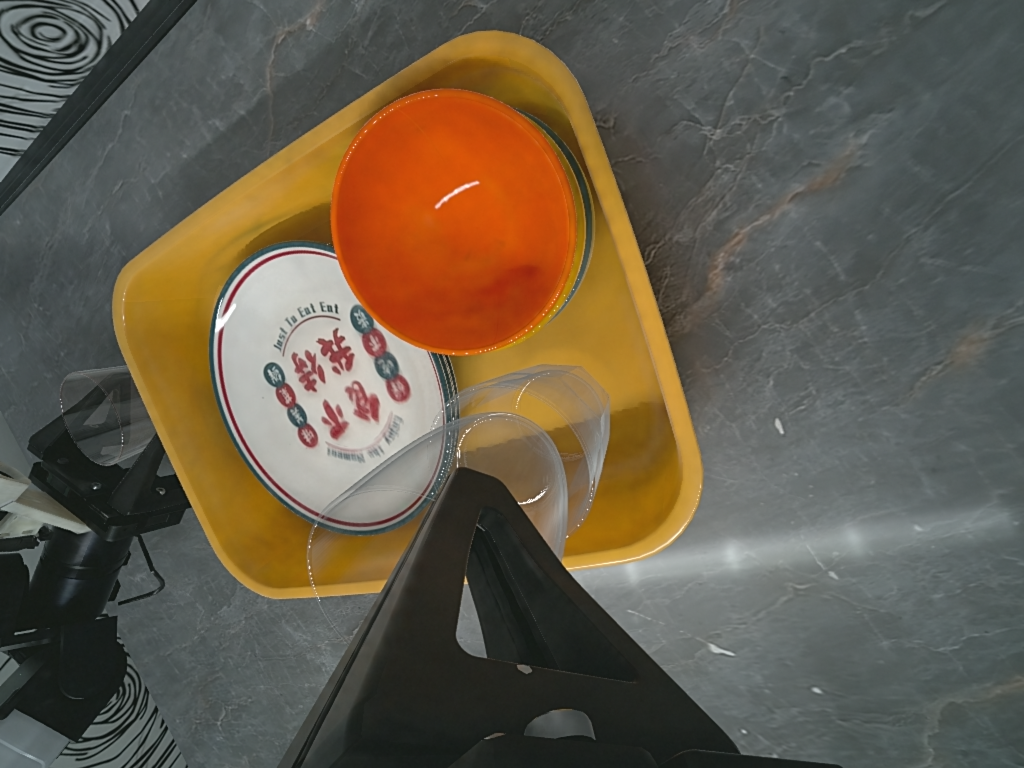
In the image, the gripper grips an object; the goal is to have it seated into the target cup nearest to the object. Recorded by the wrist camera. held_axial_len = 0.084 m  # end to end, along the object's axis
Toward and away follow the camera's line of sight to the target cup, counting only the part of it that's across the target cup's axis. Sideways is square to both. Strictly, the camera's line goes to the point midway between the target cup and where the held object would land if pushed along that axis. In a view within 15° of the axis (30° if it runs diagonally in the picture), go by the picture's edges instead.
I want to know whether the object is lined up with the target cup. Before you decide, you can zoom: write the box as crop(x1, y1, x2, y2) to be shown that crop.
crop(380, 270, 750, 640)
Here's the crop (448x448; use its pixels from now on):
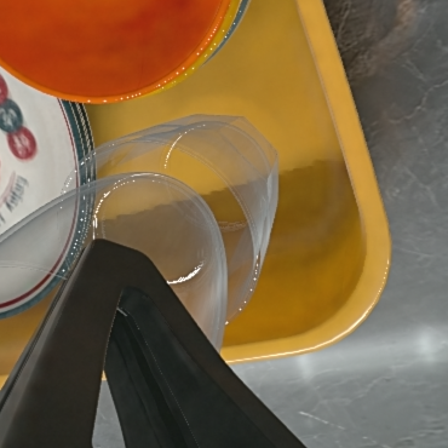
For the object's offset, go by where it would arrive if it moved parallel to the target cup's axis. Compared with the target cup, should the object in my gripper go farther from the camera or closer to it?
It should go farther from the camera.
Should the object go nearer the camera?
No
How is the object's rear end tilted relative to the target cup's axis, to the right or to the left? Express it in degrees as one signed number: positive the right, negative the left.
6
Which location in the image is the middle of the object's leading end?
(155, 232)
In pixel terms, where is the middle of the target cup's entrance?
(151, 242)
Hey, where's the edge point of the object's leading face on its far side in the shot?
(118, 270)
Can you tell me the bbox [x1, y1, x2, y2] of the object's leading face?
[94, 170, 220, 289]
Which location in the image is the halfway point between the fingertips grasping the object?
(103, 271)
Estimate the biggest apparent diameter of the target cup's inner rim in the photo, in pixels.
209 px
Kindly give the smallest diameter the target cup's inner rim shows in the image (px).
174 px
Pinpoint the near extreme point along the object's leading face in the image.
(196, 190)
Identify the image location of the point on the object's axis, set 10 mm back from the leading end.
(146, 246)
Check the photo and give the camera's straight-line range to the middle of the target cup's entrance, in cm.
23.8 cm
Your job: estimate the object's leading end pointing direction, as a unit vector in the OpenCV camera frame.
[0.31, -0.34, 0.89]
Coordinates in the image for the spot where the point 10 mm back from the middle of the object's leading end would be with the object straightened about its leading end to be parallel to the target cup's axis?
(143, 243)
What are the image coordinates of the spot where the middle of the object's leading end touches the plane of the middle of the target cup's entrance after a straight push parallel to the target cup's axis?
(166, 220)
